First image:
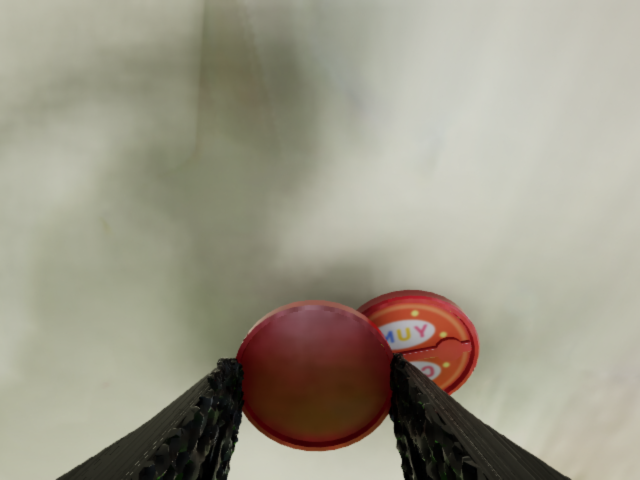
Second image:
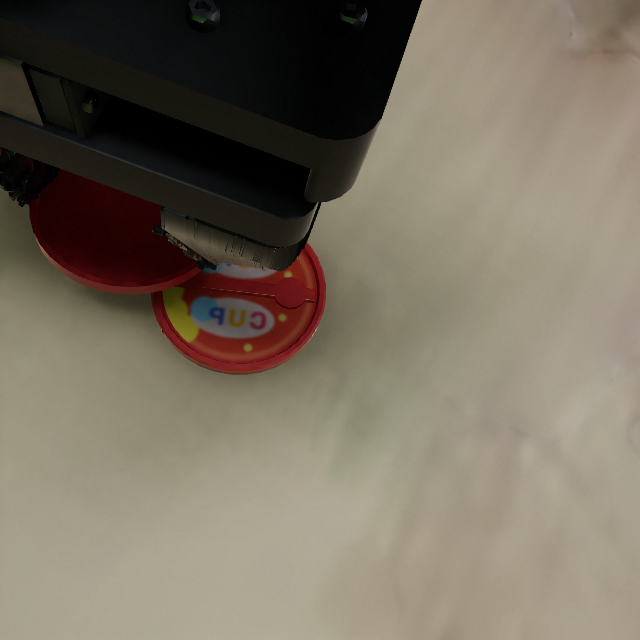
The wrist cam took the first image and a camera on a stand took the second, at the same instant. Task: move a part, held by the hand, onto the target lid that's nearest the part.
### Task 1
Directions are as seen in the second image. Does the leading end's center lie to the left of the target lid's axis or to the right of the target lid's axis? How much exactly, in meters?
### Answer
left, 0.0262 m
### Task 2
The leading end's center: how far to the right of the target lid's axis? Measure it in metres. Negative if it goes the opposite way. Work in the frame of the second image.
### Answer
-0.0262
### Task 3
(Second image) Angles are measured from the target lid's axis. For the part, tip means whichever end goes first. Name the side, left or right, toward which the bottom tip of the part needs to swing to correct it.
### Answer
right
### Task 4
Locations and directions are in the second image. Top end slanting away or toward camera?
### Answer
away
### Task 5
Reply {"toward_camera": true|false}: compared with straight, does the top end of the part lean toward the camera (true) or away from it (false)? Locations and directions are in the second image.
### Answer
{"toward_camera": false}
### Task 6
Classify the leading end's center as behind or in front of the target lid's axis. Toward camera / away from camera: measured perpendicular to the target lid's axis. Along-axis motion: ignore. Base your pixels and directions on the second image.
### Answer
behind
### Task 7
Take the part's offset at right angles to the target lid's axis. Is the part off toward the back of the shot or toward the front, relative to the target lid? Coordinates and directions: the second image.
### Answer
Toward the back
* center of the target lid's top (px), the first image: [408, 357]
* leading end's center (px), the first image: [315, 373]
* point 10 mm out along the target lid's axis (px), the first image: [415, 379]
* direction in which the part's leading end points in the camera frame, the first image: [0.02, -0.20, 0.98]
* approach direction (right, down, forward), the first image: [0.03, -0.35, 0.93]
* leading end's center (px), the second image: [133, 215]
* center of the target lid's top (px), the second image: [240, 286]
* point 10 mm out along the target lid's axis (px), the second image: [240, 271]
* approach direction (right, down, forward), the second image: [-0.14, 0.34, 0.93]
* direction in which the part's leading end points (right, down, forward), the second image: [-0.19, 0.47, 0.86]
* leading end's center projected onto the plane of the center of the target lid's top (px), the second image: [139, 236]
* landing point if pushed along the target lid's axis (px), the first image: [317, 347]
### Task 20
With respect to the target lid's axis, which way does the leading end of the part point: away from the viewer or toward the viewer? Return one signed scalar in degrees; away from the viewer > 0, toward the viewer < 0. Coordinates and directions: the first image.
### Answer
9
